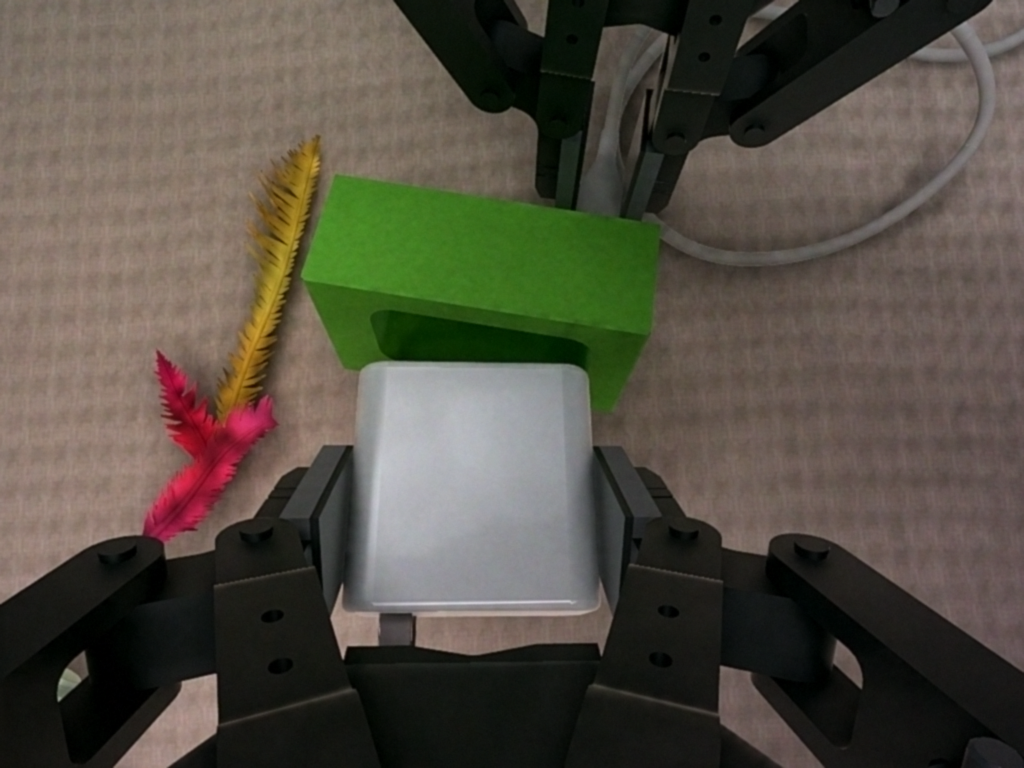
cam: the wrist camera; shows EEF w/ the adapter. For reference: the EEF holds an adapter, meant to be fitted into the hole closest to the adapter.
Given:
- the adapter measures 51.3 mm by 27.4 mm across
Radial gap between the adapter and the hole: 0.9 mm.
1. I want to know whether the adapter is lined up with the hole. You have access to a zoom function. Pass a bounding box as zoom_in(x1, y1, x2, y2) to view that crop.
zoom_in(270, 260, 760, 750)
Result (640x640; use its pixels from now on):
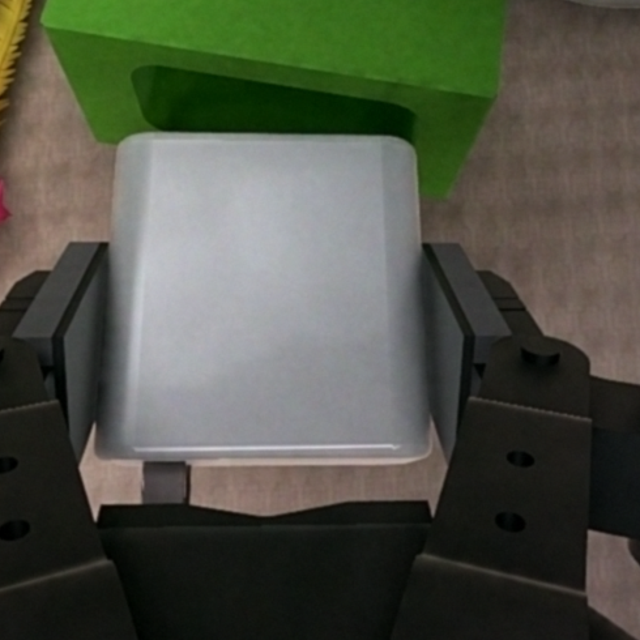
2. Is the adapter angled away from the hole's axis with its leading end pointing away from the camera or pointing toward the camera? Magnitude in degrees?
Toward, 1°
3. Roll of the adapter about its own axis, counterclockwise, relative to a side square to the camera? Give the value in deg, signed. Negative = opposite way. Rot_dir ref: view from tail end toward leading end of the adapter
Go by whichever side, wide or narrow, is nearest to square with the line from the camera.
0
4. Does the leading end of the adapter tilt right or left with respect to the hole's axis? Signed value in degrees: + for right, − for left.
-10
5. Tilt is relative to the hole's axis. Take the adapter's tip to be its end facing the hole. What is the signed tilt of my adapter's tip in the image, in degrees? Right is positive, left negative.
-10°
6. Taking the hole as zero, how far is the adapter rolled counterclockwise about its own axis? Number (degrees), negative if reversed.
-2
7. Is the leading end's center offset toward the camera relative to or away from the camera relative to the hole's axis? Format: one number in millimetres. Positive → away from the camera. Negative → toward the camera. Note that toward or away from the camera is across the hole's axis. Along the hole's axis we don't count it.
-3
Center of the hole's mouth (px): [275, 120]
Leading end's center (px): [267, 159]
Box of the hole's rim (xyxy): [124, 59, 426, 173]
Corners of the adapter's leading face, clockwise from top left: [112, 127], [420, 132], [397, 186], [134, 183]
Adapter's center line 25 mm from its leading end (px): [266, 296]
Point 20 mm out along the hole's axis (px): [255, 219]
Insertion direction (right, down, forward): [0.16, -0.90, 0.40]
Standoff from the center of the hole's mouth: 10 mm
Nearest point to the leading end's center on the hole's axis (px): [266, 166]
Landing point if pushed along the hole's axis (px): [276, 113]
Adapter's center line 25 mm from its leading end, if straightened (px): [240, 293]
